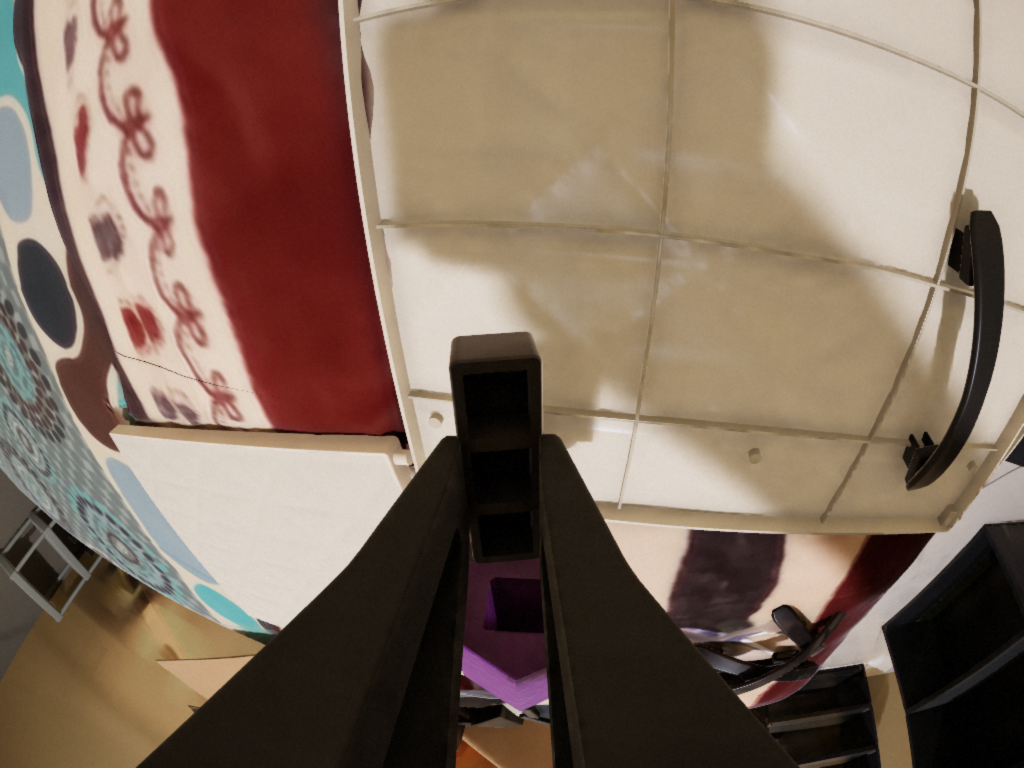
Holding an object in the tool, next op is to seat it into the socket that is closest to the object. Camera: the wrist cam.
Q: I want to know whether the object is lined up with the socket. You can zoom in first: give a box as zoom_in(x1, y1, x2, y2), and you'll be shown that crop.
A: zoom_in(330, 250, 760, 680)
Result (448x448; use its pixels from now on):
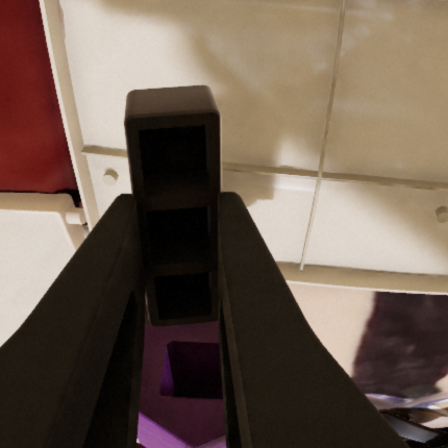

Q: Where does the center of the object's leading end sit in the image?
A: [183, 304]

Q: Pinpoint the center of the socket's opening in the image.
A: [200, 369]

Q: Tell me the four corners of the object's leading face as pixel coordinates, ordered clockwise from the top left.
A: [148, 287], [214, 281], [222, 322], [149, 328]

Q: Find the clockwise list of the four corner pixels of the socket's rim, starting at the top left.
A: [167, 340], [239, 343], [237, 399], [159, 395]

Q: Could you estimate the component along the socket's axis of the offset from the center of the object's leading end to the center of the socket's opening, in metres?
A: 0.0257

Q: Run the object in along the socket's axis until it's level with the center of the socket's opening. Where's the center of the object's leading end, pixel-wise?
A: [189, 363]

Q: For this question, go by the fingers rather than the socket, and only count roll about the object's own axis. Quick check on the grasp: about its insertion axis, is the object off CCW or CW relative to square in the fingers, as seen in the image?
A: CCW

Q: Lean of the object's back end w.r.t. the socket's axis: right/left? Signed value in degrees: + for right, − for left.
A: 1

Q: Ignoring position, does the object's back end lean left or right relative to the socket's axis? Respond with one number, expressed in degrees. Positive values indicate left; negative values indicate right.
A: -1

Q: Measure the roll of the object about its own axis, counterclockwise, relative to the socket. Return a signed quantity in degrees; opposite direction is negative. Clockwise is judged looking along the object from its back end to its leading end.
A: 11

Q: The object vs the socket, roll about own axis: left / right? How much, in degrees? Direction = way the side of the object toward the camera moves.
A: 11° right

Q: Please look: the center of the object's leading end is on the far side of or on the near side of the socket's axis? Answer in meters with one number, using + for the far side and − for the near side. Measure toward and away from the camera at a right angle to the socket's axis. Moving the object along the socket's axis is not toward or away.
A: 0.0019

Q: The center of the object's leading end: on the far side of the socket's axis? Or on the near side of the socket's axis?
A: far side

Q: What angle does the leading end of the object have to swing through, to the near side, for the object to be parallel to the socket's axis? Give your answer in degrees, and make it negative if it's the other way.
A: -8

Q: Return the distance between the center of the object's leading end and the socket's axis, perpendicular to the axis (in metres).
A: 0.0031
